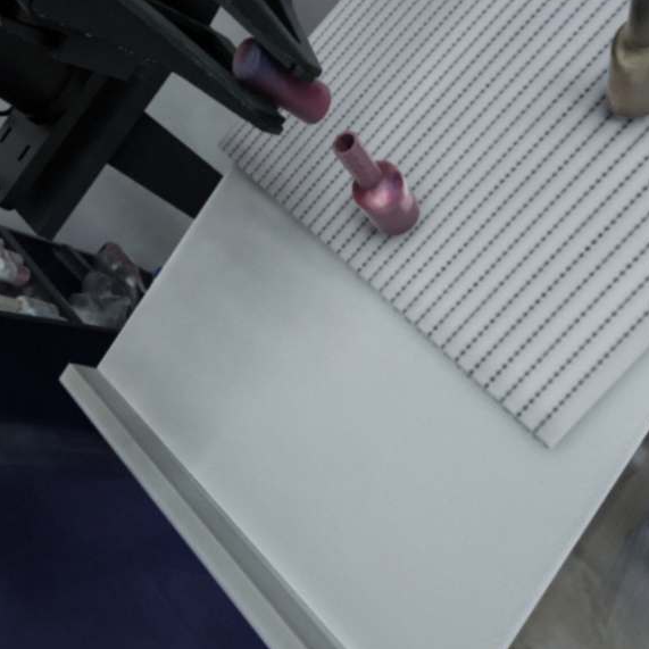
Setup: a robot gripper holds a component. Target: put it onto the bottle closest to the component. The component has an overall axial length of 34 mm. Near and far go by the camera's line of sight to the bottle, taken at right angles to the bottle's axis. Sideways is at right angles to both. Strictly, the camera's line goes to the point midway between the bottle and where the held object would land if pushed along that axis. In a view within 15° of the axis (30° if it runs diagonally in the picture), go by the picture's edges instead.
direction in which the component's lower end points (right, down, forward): [0.62, 0.09, 0.78]
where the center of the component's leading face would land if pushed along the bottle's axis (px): x=347, y=147
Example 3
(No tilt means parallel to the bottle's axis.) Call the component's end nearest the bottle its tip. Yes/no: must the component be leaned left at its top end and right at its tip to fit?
no
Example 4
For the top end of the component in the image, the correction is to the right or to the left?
right
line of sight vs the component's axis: 51.6 degrees
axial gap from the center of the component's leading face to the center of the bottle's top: 27.2 mm
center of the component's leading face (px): x=316, y=104
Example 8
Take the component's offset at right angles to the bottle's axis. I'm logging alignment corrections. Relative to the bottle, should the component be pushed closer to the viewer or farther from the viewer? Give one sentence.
It should be pushed farther from the viewer.
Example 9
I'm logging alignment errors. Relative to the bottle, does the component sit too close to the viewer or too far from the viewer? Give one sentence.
It sits too close to the viewer.
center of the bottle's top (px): x=344, y=142
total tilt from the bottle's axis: 17.3 degrees
